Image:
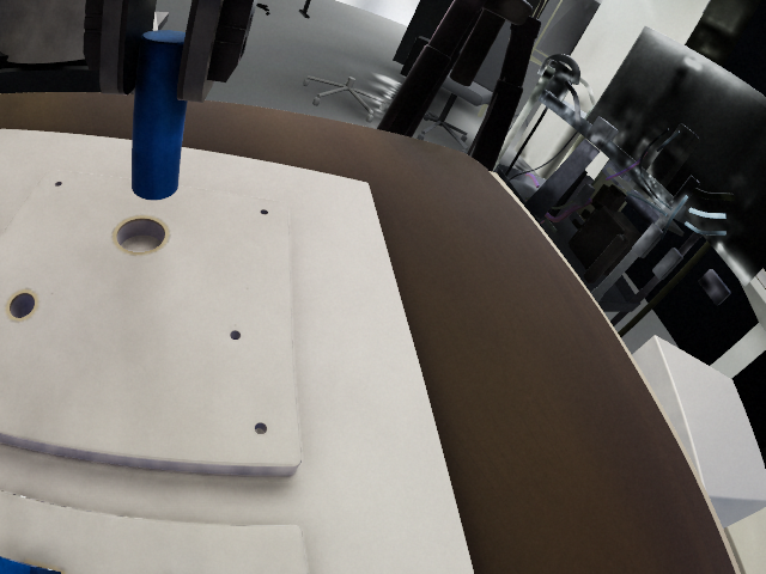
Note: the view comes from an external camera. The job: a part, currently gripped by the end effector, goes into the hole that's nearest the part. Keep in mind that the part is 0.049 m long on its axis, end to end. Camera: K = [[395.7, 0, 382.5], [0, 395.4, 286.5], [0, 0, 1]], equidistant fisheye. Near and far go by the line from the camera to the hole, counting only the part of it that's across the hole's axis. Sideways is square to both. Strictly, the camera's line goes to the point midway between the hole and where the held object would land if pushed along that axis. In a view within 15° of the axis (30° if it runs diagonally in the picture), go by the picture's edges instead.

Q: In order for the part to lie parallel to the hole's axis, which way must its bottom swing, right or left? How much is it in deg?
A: 1 degree left

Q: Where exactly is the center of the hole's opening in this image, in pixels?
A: (140, 234)

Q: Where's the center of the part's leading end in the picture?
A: (154, 187)

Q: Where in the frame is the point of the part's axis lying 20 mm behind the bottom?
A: (157, 131)

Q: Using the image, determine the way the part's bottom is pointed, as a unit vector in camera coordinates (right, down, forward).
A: [-0.36, 0.67, 0.65]

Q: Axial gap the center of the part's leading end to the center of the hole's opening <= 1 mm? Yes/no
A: no

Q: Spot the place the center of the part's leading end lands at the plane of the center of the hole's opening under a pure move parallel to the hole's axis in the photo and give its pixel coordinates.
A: (154, 234)

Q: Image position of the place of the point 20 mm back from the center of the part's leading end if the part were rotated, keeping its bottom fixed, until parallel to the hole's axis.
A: (158, 131)
